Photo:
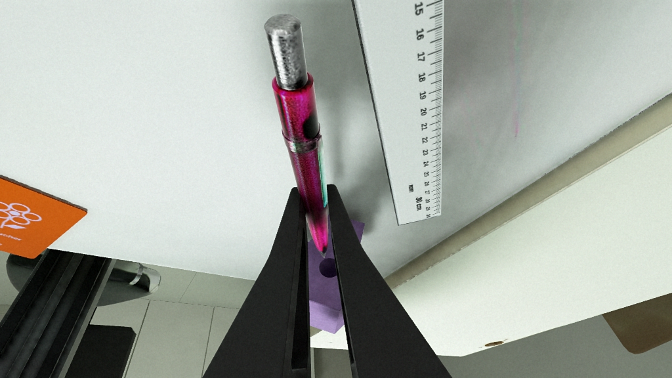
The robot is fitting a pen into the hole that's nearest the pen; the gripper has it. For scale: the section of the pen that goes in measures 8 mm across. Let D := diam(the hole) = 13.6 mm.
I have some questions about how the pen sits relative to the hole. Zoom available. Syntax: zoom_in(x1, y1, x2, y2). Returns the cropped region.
zoom_in(280, 200, 380, 300)
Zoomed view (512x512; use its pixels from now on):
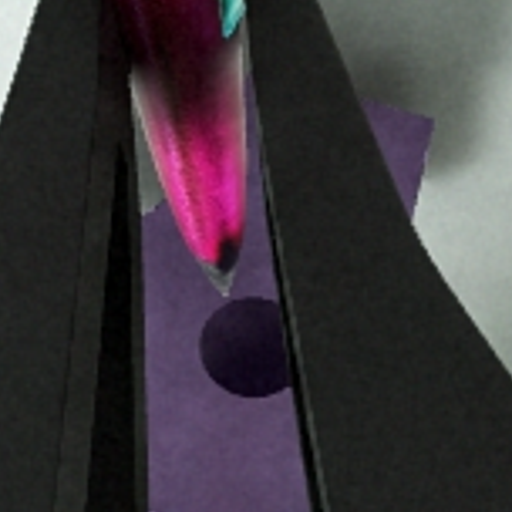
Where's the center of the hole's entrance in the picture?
(253, 346)
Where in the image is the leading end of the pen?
(225, 291)
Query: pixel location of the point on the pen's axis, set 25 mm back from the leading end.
(212, 223)
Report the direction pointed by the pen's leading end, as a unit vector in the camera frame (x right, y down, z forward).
[0.02, 0.50, 0.86]
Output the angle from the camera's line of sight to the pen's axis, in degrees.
17
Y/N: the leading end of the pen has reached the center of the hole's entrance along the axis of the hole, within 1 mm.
No
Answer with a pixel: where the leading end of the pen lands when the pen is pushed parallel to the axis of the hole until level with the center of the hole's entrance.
(223, 318)
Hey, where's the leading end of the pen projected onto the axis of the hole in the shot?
(256, 319)
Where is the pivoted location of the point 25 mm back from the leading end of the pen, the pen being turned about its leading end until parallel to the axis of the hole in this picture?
(232, 181)
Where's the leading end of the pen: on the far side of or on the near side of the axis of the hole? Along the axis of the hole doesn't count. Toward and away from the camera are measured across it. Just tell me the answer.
Far side
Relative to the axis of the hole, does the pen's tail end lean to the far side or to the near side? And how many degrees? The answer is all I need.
12° to the near side
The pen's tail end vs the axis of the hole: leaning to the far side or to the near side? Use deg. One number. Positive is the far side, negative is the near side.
-12
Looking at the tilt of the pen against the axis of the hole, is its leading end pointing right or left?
Right
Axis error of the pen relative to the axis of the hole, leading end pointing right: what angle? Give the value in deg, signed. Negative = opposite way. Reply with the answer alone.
+4
